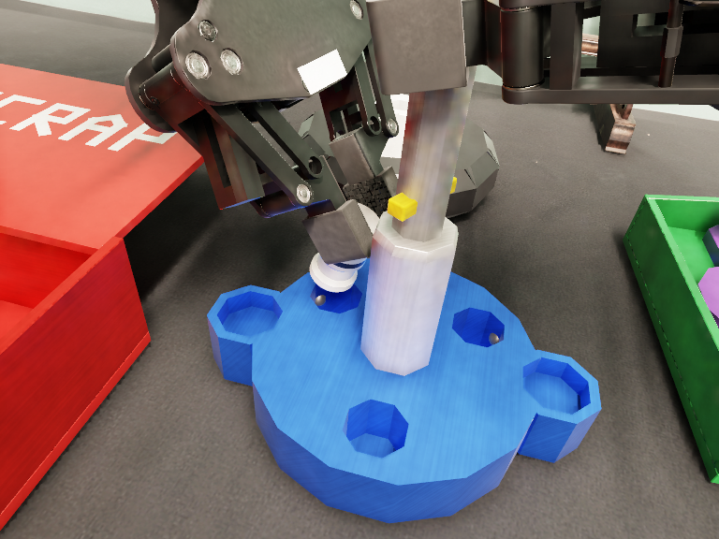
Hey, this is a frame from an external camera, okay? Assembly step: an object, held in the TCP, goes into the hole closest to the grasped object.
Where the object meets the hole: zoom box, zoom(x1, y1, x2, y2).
zoom(290, 240, 390, 340)
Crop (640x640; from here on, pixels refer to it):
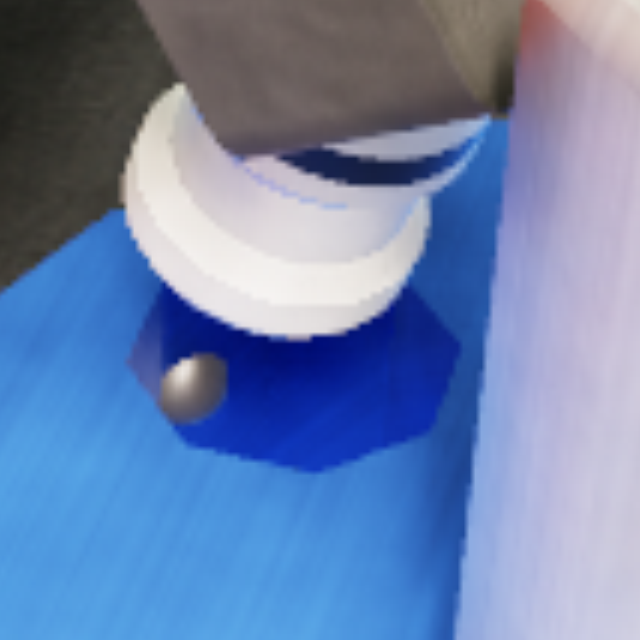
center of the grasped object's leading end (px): (262, 228)
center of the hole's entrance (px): (295, 355)
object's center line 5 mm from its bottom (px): (287, 177)
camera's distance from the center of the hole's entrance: 19.9 cm
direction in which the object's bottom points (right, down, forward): [-0.32, 0.62, 0.72]
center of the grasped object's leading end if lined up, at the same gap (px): (299, 294)
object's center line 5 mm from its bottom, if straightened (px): (266, 164)
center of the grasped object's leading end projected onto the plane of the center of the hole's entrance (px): (260, 289)
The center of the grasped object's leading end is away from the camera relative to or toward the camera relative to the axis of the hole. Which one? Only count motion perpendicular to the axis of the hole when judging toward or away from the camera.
away
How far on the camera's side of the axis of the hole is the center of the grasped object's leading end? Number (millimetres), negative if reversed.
-6
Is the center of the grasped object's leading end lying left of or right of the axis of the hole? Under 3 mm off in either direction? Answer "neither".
neither
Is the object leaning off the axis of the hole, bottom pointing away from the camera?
yes
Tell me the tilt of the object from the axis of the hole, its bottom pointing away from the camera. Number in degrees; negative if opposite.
+9
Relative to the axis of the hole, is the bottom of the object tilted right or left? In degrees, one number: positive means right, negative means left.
-15
